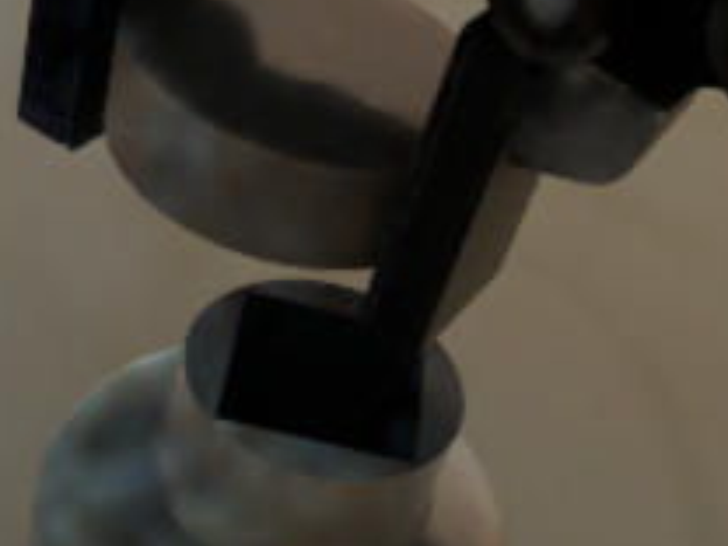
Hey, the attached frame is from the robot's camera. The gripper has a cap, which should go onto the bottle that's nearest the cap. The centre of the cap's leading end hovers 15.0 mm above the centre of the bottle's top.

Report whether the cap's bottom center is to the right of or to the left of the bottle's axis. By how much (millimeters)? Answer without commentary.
10.8 mm left
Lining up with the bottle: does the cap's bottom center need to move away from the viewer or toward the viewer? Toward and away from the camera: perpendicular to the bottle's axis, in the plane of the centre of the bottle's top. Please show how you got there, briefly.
Bottom at (289,149), bottle at (328,373)
Gap along the axis ≈ 15.0 mm
Pushed straight on, it lands at (261,253)
Its miss has a component of 95.9 px away from the viewer
Scale that way ≈ 5.69 px/mm
Offset = 95.9 / 5.69 = 16.9 mm
Answer: Toward
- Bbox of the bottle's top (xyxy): [182, 278, 463, 481]
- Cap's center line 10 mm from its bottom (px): (310,73)
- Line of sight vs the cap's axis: 55°
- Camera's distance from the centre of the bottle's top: 14.5 cm
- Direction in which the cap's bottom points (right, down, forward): [-0.33, 0.70, 0.63]
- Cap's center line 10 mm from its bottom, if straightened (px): (310,71)
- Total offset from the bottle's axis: 20.0 mm
